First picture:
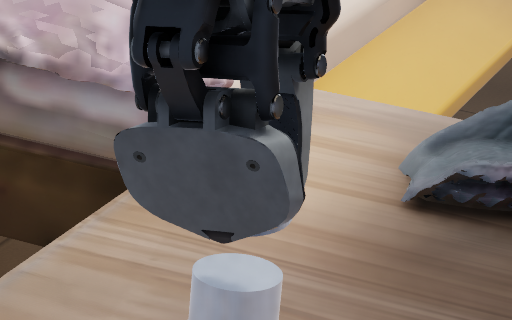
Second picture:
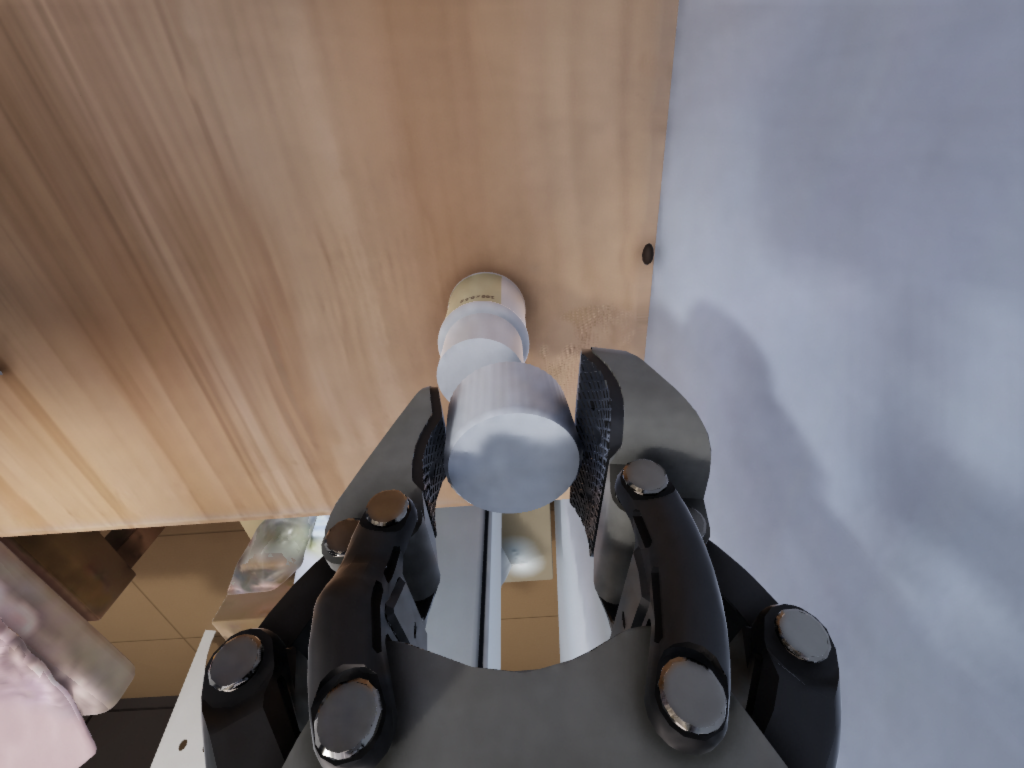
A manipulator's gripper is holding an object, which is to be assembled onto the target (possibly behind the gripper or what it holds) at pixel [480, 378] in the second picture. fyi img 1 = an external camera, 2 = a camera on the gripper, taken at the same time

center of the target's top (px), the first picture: [237, 272]
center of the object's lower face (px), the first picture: [239, 212]
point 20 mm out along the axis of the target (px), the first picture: [242, 219]
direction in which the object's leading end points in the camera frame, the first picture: [-0.07, 0.91, 0.41]
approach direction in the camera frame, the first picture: [-0.09, 0.93, 0.35]
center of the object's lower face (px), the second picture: [507, 414]
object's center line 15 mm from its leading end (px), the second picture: [511, 445]
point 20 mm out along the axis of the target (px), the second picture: [478, 409]
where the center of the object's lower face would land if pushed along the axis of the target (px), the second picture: [507, 370]
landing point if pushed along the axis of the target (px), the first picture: [232, 283]

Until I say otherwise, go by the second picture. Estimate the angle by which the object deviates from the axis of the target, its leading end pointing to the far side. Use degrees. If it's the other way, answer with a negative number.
+1

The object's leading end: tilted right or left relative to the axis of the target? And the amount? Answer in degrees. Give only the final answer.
4° left

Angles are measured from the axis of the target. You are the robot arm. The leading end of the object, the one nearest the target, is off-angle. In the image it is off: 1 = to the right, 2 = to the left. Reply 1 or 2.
2

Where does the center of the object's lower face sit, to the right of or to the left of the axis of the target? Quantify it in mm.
9 mm right

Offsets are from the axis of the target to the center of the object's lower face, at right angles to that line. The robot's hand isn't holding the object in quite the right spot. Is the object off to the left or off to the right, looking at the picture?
It's off to the right.

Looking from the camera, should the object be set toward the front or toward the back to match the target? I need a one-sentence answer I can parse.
It should be set toward the back.
